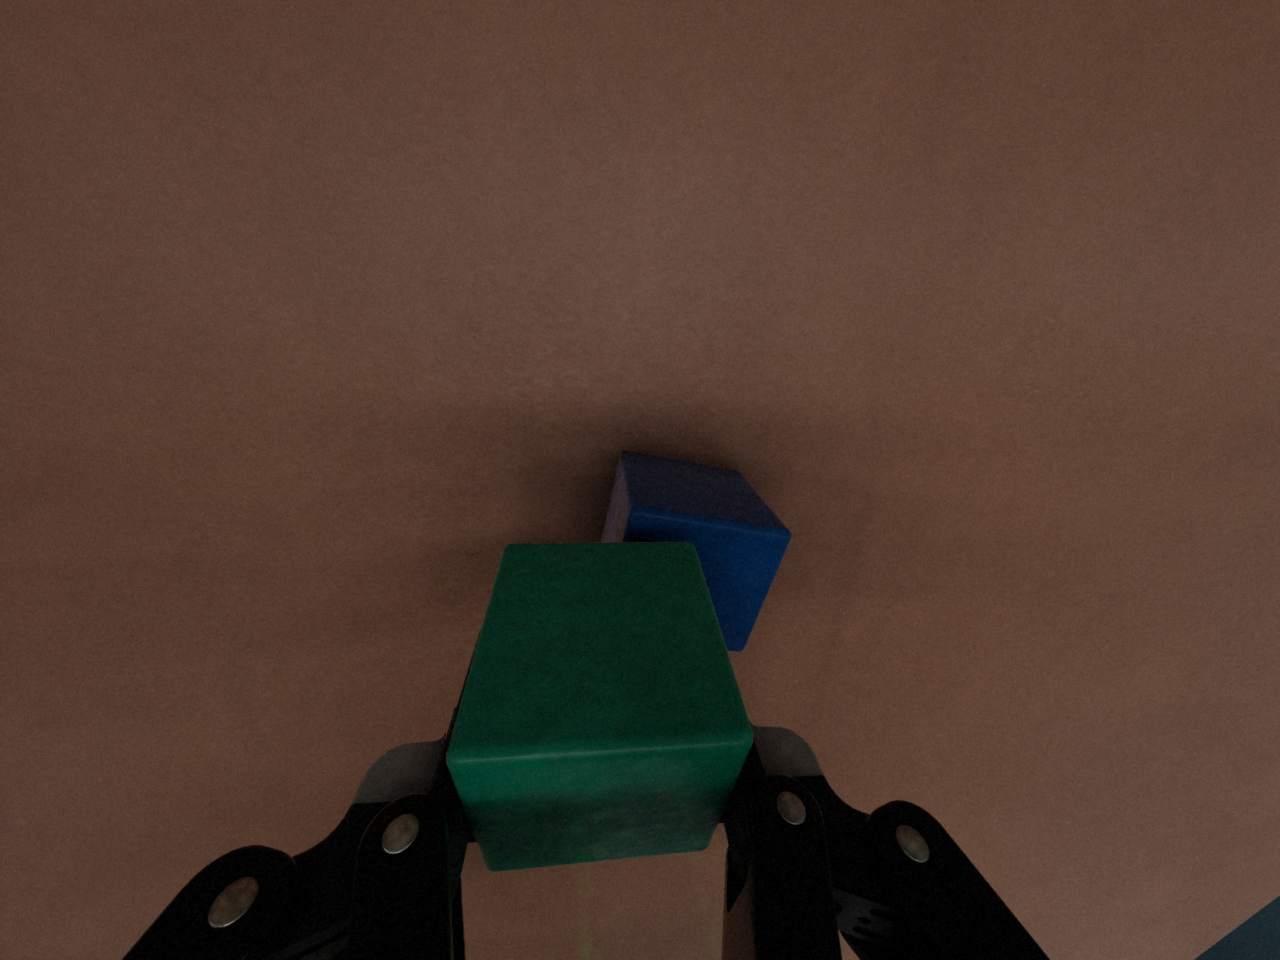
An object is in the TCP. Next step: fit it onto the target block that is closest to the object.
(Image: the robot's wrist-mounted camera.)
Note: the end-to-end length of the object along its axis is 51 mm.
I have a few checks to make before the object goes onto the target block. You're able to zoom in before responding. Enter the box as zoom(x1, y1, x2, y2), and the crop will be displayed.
zoom(140, 160, 840, 860)
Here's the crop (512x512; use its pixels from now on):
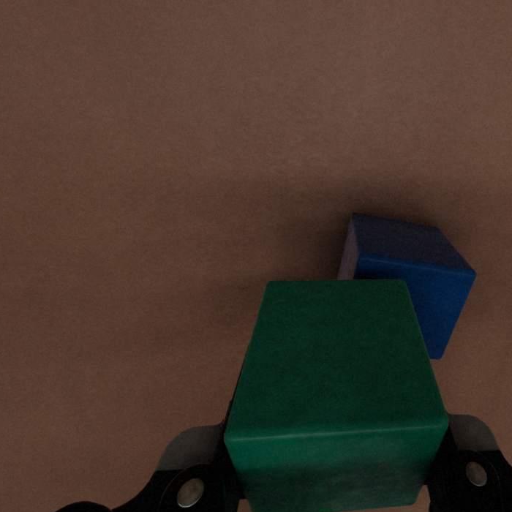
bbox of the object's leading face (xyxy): [266, 276, 405, 365]
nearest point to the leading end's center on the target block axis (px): [407, 321]

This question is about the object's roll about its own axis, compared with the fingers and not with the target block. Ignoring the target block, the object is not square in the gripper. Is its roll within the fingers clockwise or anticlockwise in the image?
Anticlockwise

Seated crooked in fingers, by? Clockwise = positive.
-3°

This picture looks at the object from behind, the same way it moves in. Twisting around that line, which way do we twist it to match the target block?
Clockwise.
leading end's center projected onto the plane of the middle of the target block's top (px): [336, 317]

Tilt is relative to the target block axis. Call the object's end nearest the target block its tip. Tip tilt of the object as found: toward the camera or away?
As found, the tip is tilted 9° toward the camera.

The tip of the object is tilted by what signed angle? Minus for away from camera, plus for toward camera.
+9°

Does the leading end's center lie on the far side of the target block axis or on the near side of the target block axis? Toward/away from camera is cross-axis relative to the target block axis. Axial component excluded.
near side
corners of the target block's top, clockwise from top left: [360, 255], [479, 274], [441, 362], [336, 351]
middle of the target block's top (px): [405, 314]
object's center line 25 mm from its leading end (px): [337, 384]

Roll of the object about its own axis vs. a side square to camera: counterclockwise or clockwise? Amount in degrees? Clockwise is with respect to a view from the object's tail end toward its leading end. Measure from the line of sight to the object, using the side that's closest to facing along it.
2° clockwise

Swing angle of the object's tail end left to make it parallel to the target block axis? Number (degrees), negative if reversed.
-1
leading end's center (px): [336, 324]
